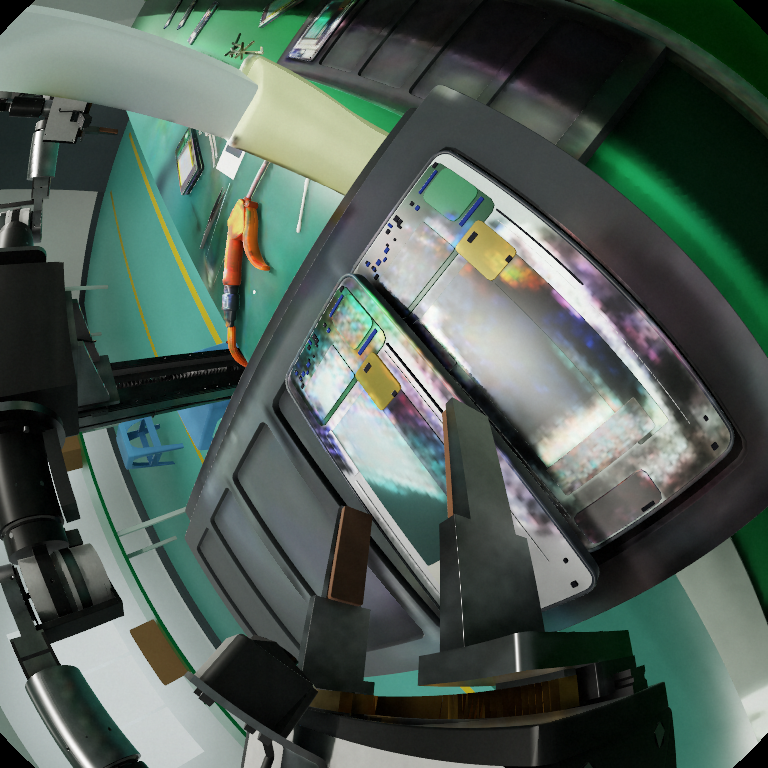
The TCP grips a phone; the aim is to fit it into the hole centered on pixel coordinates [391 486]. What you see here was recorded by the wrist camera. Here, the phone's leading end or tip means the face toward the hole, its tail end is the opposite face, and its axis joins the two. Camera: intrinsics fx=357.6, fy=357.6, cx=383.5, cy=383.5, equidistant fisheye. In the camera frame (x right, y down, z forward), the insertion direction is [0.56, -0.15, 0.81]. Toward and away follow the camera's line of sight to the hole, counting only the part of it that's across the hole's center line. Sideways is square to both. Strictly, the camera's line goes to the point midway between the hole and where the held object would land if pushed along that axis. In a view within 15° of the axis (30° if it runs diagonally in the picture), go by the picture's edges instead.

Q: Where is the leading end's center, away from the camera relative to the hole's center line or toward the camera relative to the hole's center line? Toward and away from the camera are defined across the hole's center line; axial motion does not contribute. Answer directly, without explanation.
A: Toward

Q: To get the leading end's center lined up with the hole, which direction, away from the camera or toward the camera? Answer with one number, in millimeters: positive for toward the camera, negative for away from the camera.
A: -28.7

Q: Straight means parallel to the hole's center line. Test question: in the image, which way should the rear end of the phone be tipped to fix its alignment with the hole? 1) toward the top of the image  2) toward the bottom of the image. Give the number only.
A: 2

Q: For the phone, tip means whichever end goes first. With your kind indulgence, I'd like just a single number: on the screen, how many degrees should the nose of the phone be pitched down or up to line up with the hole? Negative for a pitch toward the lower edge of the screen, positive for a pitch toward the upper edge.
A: +3.1°

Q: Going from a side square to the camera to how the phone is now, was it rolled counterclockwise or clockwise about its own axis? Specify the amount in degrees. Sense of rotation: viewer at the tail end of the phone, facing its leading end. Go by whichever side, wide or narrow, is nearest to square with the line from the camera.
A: Counterclockwise, 9.5°

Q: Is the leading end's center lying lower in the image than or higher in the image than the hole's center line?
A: Higher

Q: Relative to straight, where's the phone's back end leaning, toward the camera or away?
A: It's leaning away from the camera.

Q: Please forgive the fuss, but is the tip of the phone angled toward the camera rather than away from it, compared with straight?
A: Yes
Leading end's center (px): (418, 463)
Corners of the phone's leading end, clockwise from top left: (357, 267), (607, 575), (468, 629), (291, 380)
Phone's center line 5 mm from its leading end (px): (412, 467)
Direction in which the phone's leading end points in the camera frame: [0.63, -0.14, 0.76]
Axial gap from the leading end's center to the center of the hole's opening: 9.3 mm
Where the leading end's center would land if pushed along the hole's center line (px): (428, 456)
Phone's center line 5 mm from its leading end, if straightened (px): (412, 467)
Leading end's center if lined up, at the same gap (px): (380, 493)
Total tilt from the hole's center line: 5.0°
